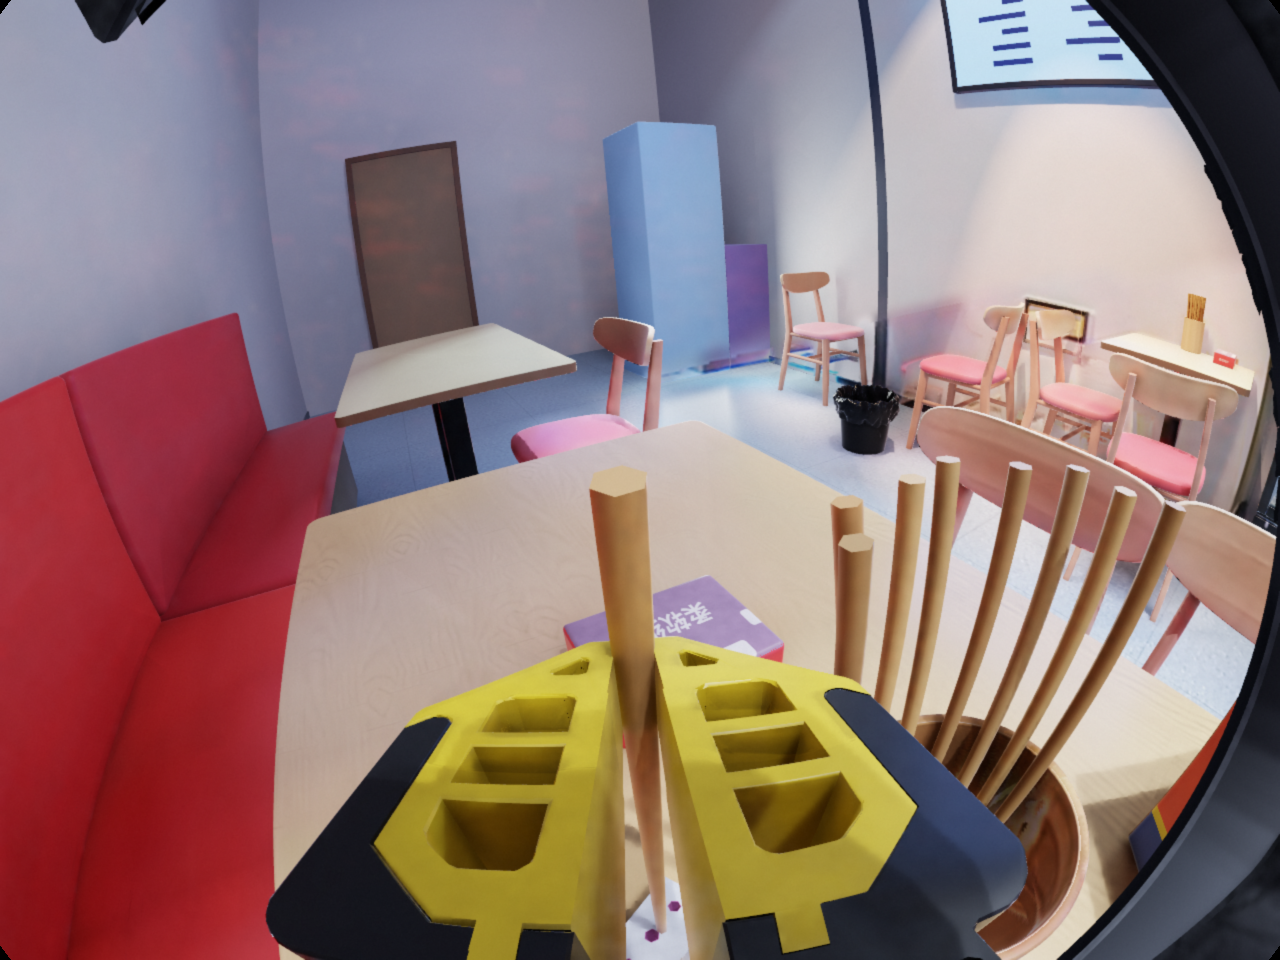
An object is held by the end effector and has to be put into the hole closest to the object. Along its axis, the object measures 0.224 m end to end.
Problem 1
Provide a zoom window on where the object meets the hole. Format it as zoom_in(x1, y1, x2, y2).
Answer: zoom_in(620, 860, 720, 960)
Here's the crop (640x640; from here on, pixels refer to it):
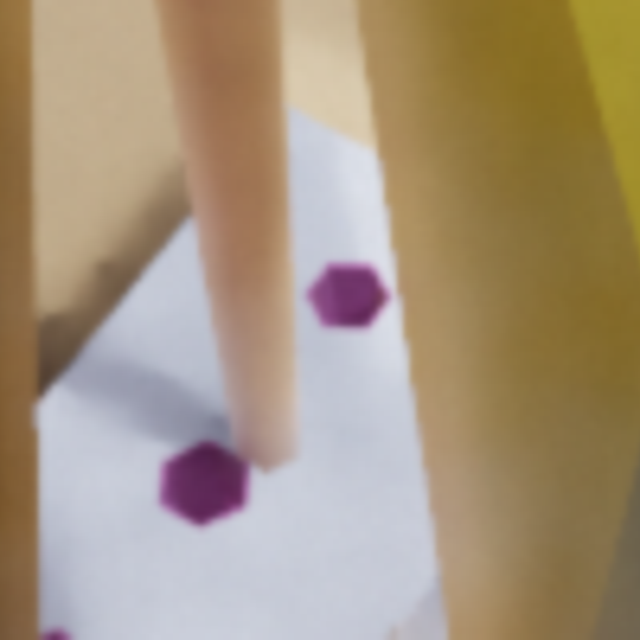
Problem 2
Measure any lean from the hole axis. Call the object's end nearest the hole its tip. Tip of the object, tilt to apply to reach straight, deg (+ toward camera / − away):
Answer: 5°
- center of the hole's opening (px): x=204, y=484
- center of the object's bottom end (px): x=268, y=442
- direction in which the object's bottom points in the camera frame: [0.05, 0.86, 0.50]
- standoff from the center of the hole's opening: 7.5 mm
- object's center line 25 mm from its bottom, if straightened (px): x=247, y=334
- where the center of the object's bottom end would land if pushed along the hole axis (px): x=273, y=471
